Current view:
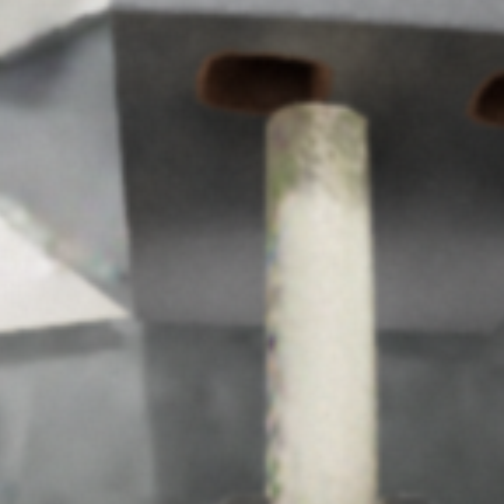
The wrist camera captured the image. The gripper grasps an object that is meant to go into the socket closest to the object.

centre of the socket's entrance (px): x=264, y=84
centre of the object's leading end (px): x=315, y=117
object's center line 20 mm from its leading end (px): x=318, y=283
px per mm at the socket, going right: 8.8
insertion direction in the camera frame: [0.01, -0.93, 0.37]
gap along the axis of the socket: 3.2 mm
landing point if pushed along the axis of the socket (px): x=314, y=93
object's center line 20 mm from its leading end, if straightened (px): x=317, y=277
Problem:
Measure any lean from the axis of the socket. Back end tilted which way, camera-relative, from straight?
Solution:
Away from the camera.
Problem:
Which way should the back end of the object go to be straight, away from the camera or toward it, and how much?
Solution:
Toward the camera, 6 degrees.
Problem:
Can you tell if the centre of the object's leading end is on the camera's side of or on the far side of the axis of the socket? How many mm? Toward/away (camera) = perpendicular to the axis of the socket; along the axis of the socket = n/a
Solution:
1.8 mm to the far side
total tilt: 6°
